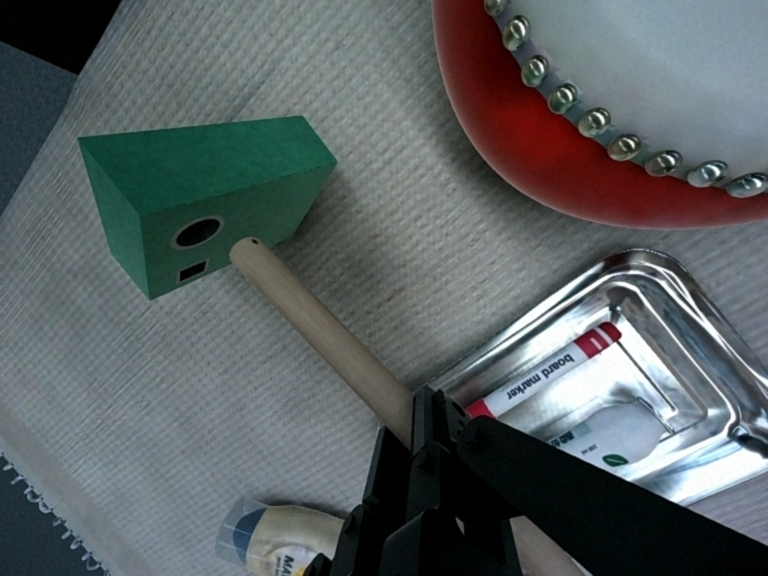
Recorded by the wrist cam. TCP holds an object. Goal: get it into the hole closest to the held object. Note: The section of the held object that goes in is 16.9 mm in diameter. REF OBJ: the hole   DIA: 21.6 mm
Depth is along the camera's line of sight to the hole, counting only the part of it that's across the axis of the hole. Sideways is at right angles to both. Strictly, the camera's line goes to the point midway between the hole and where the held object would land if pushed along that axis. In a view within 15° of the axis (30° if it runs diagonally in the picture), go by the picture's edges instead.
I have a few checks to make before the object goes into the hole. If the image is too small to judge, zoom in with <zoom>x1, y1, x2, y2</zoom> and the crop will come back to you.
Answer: <zoom>150, 130, 410, 390</zoom>
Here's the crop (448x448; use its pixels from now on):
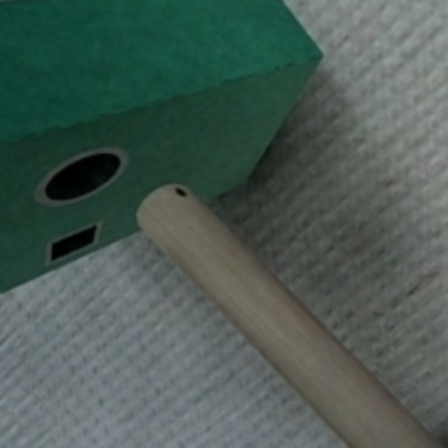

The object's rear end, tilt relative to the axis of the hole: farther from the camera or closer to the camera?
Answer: closer

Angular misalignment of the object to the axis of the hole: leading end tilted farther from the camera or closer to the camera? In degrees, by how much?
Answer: farther, 14.6°

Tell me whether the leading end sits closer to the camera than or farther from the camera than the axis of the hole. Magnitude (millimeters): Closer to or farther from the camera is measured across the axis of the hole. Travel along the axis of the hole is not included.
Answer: closer, 8 mm

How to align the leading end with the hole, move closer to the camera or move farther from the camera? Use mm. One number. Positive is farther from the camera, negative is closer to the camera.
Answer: 8
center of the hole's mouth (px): (84, 177)
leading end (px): (161, 203)
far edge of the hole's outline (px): (95, 189)
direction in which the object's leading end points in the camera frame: [-0.72, -0.68, 0.17]
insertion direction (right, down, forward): [-0.61, -0.79, -0.04]
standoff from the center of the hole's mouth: 21 mm
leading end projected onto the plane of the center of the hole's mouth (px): (115, 145)
